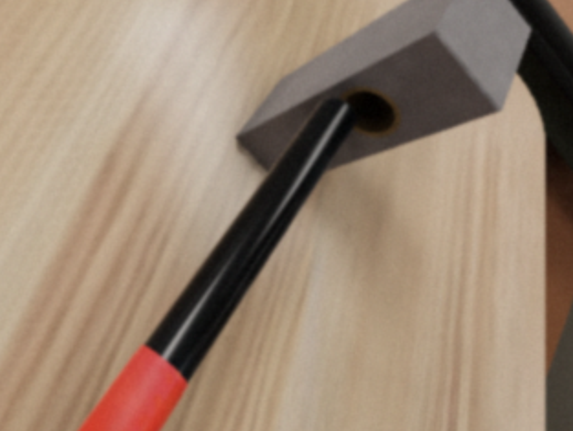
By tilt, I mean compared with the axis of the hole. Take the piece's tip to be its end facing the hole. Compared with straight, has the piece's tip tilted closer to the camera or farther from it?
Closer to the camera.
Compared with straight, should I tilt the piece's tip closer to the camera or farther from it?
Farther from the camera.
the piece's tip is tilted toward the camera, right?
yes
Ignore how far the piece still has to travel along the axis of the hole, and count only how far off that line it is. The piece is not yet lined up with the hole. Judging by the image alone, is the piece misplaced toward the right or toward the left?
Toward the left
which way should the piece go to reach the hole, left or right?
right
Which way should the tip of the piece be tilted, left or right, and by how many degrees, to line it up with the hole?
Left, 2 degrees
